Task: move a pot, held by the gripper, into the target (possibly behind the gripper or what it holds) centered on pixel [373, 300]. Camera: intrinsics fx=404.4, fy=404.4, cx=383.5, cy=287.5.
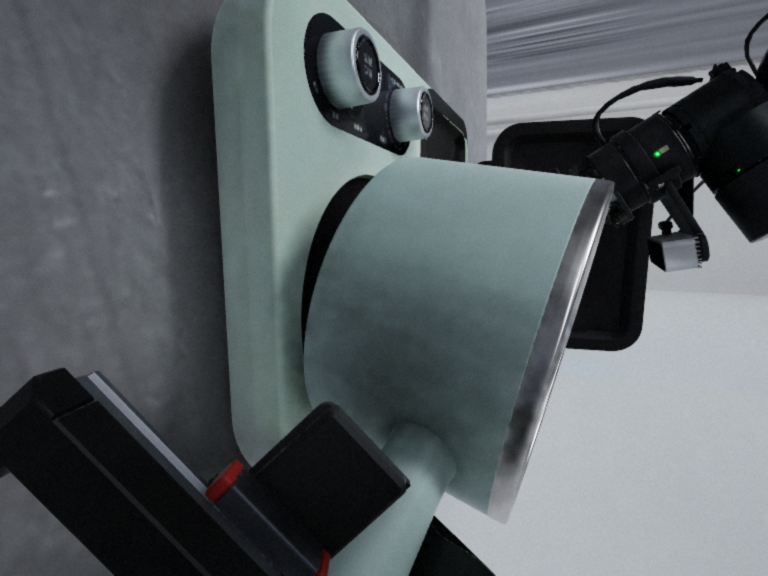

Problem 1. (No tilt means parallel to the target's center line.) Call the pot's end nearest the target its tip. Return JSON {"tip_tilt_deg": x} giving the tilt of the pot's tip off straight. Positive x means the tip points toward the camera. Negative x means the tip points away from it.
{"tip_tilt_deg": -2}

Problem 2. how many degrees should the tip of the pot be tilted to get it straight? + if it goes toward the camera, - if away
+2°

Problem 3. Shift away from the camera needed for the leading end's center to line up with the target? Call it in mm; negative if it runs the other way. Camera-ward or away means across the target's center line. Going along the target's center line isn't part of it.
24

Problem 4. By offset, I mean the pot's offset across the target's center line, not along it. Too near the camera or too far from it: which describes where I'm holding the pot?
Too near the camera.

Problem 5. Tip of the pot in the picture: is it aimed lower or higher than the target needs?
higher

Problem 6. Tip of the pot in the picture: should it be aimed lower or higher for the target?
lower

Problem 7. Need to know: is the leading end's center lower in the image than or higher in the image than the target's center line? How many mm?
higher, 3 mm

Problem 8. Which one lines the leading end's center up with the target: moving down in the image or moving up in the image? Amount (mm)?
down, 3 mm

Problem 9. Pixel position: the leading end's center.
[392, 297]

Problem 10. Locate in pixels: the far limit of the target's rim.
[414, 303]

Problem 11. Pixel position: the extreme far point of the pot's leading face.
[435, 301]

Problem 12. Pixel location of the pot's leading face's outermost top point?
[430, 164]

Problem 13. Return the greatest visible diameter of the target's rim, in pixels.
253 px

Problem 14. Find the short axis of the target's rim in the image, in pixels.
112 px

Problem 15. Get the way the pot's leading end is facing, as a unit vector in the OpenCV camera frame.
[-0.86, -0.27, 0.44]

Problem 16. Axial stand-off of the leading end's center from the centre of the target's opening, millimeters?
23 mm

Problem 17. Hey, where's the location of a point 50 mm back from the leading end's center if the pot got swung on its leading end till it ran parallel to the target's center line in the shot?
[481, 303]

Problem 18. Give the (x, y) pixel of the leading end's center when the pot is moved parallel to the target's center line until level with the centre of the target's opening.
[356, 294]

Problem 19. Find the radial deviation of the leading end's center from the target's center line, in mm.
25 mm
